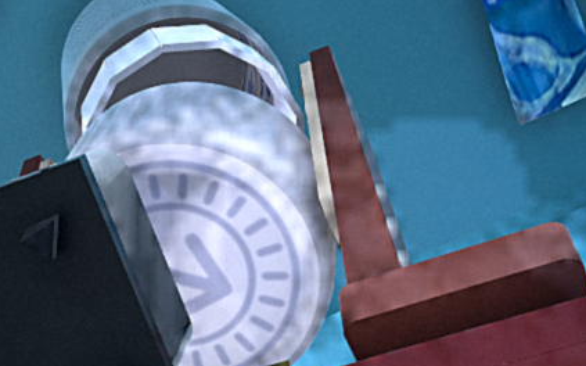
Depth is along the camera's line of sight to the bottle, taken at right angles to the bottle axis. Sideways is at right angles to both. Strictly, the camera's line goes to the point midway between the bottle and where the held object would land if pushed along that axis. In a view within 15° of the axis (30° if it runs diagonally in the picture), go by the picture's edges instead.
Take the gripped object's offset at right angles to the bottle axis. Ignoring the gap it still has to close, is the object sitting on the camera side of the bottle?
No

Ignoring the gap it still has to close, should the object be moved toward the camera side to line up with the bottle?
Yes

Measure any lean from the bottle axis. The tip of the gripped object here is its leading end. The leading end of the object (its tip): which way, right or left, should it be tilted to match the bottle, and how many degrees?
Left, 15°

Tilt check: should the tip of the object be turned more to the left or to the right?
left

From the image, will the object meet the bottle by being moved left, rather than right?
No

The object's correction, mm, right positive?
4.8 mm

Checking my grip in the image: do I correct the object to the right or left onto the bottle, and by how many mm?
Right, 4.8 mm
